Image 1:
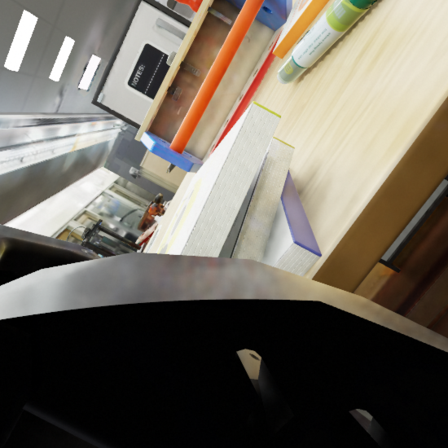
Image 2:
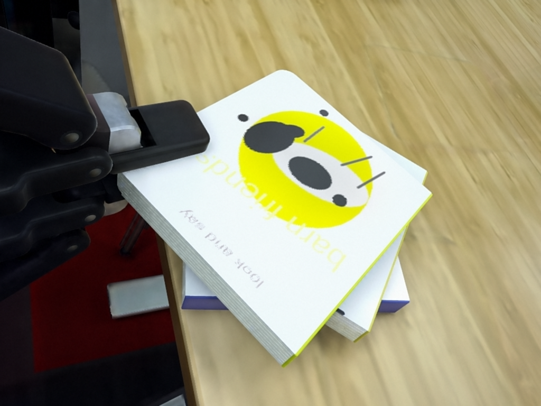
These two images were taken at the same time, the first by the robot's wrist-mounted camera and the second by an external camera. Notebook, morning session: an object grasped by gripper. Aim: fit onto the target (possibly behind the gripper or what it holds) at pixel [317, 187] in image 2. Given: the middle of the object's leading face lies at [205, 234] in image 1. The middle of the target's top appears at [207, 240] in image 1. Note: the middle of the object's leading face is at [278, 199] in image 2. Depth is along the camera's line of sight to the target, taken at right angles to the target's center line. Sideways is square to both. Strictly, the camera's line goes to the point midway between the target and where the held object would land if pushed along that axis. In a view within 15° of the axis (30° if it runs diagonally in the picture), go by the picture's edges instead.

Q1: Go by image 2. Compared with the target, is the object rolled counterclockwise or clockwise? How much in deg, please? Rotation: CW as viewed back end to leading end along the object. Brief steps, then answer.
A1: Across its leading end, its midline runs from [203, 130] to [361, 276]
Matched to the target, that would run from [186, 143] to [372, 257]
So it's rolled about 14° clockwise
So: 14° clockwise
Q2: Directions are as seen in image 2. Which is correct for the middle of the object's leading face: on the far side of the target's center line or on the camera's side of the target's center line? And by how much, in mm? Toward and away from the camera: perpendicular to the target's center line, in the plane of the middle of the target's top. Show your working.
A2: Image 2: leading end at [278, 199], target at [317, 187]
Image 1: leading end at [205, 234], target at [207, 240]
Let g be the gap along the axis, d the offset away from image 2's camera, and s the offset to the right in image 2
s ≈ -11.5 mm
In image 2 it looks -12.8 mm out along the axis: 0.67 g + 0.74 d + 0.03 s = -12.8
In image 1 it looks 2.4 mm out along the axis: 0.98 g + 0.19 d + 0.1 s = 2.4
Solving: g = 8.4 mm, d = -24.4 mm
So: 24.4 mm to the camera's side
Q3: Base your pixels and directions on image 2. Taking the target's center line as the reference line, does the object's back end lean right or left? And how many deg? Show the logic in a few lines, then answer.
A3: Leading end at [278, 199]
10 mm back along its center line: [286, 185]
If it were straight, that would be at [286, 185]
The difference has a component of 0.1 px right
At about 2.58 px/mm, that's 0.1 / 2.58 = 0.0 mm
Its back end leans asin(0.0 / 10) = 0° that way
So: 0°
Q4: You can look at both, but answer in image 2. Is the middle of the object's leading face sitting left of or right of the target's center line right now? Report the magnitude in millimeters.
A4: 11.5 mm left
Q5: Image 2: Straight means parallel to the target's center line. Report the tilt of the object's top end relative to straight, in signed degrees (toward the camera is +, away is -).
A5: -2°
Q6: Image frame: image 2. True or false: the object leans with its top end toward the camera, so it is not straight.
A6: False
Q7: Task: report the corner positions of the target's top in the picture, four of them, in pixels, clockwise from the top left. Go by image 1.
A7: [273, 134], [220, 291], [153, 325], [200, 213]
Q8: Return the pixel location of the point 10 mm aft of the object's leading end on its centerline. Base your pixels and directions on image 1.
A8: [187, 225]
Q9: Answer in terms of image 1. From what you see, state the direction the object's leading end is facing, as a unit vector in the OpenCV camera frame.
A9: [0.89, 0.46, 0.09]
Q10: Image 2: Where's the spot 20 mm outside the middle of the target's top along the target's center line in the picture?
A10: [335, 160]
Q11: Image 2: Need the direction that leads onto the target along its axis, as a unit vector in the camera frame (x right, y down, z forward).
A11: [-0.29, 0.54, 0.79]
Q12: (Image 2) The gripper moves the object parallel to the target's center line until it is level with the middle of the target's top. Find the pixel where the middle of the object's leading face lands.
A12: [272, 210]
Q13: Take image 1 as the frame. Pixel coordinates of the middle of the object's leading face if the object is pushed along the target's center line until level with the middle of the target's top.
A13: [219, 242]
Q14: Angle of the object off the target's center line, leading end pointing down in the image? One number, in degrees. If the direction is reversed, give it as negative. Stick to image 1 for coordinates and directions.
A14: -1
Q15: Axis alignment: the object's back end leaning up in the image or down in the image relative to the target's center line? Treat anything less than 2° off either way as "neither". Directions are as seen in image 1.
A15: neither
